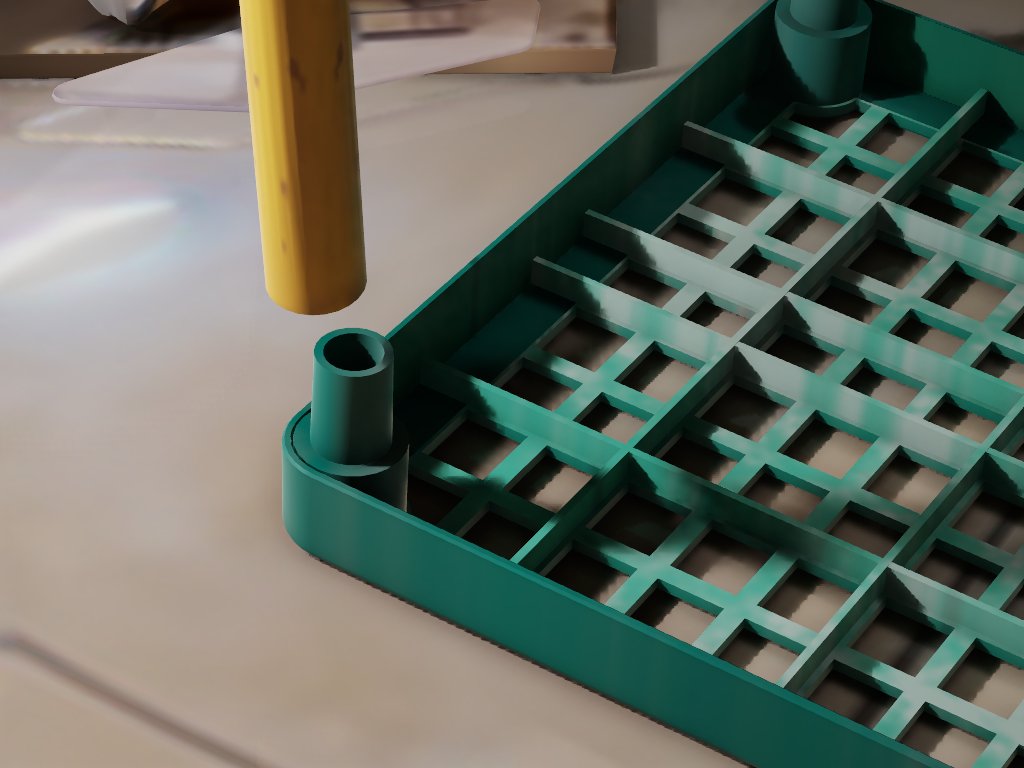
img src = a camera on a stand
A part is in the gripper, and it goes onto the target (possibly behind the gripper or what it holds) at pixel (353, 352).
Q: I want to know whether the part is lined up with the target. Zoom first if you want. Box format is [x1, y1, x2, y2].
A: [40, 130, 450, 540]
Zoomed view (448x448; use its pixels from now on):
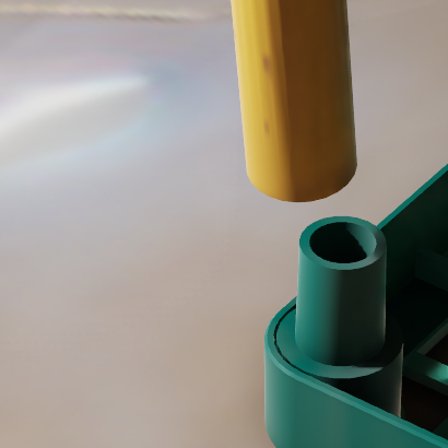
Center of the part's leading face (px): [301, 164]
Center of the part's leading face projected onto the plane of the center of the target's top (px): [300, 236]
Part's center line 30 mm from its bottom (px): [291, 34]
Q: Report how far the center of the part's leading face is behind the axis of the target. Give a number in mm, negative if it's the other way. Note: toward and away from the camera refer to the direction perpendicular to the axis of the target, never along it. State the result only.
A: 1.5
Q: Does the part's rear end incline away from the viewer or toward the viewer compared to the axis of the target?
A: Toward
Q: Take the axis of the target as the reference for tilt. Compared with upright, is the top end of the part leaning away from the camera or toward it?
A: toward
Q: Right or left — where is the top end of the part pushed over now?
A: It is pushed over to the left.
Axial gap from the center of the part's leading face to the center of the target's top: 16.0 mm
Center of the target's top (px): [342, 242]
